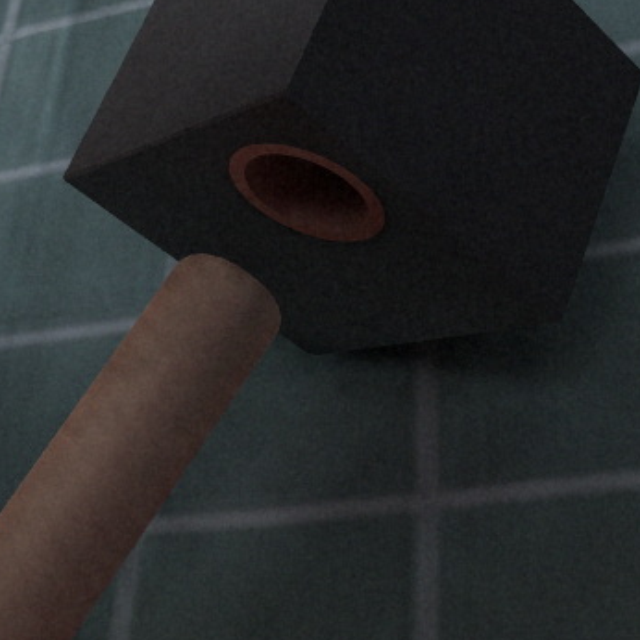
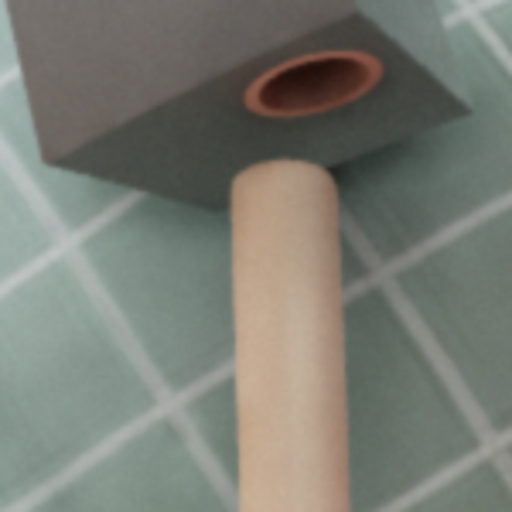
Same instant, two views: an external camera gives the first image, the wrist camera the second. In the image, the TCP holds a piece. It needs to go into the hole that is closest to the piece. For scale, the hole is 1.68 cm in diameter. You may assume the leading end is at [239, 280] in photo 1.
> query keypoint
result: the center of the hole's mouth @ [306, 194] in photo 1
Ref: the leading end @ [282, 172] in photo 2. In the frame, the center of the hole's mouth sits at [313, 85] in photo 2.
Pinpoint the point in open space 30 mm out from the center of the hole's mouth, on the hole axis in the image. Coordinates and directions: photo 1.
[215, 403]
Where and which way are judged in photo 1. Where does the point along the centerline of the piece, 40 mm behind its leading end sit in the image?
[59, 543]
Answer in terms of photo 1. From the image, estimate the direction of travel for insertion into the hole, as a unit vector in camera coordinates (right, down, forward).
[0.35, -0.86, 0.38]
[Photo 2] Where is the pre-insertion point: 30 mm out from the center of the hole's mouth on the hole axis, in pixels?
[368, 269]
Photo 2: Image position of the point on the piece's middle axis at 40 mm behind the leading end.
[292, 432]
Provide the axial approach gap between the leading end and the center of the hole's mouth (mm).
10.7 mm
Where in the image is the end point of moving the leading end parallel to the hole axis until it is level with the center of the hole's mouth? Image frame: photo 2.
[264, 110]
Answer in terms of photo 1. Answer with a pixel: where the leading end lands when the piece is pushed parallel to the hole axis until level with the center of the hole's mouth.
[270, 212]
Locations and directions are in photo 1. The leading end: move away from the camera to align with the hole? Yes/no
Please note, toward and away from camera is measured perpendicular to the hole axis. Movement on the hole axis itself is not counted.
no
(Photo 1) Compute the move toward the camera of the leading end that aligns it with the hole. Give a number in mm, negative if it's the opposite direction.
8.6
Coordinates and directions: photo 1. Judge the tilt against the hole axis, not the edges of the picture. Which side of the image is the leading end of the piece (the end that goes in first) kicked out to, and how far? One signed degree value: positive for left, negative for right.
-10°
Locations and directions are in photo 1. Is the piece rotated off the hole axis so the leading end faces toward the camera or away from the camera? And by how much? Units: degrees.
toward, 7°
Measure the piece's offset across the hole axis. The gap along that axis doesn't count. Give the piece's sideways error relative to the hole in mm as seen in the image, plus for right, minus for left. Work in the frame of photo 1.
-3.3 mm
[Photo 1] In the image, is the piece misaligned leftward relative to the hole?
Yes
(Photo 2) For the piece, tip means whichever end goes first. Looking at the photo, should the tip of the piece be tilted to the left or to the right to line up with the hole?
To the left.
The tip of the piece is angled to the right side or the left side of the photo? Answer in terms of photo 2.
It is angled to the right side.
